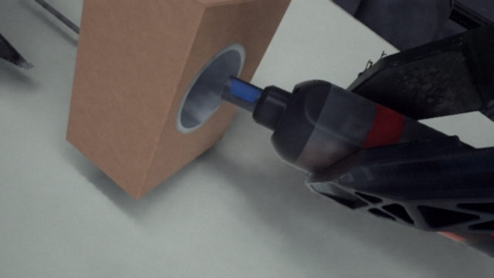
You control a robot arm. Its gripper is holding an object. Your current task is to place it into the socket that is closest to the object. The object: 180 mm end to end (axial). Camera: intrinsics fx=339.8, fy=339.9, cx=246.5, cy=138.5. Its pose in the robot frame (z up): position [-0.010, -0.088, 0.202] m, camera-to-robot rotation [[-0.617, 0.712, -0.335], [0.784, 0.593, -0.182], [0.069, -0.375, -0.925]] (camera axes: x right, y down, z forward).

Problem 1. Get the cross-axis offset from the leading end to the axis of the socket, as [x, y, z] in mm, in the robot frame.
[4.8, 0.0, -0.1]
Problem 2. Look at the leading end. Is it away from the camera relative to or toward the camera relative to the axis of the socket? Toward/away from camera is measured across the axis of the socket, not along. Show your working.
Leading end at (225, 86), socket at (212, 90)
Gap along the axis ≈ 3.0 mm
Pushed straight in, it lands at (220, 82)
Its miss has a component of 1.6 px away from the camera
Scale that way ≈ 0.87 px/mm
Offset = 1.6 / 0.87 = 1.8 mm
Answer: away
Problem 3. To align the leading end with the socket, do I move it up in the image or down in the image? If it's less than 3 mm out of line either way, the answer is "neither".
down
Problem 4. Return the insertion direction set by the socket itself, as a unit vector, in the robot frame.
[0.00, -1.00, 0.00]
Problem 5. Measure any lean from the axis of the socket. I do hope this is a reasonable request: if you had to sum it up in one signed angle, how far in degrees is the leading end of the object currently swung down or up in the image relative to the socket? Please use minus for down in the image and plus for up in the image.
-12°
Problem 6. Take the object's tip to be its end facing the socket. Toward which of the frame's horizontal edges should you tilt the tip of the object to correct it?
Toward the top edge
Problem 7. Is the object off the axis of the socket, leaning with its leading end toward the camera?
yes
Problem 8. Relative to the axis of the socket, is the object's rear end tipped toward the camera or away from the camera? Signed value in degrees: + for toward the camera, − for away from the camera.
-8
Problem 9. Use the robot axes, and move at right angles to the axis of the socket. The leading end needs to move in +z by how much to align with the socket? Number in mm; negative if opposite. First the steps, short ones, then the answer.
Move down in the image ≈ 4.4 mm, along [0.91, 0.00, -0.41]
Move away from the camera ≈ -1.8 mm, along [-0.41, 0.00, -0.91]
z: 4.4 × -0.41 + -1.8 × -0.91 = -0.2 mm
Answer: -0.2
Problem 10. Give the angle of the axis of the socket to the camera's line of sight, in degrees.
70 degrees
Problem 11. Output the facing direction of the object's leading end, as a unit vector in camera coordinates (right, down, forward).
[-0.91, -0.42, 0.06]
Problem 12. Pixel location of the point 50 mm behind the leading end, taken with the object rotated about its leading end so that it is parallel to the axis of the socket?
(330, 163)
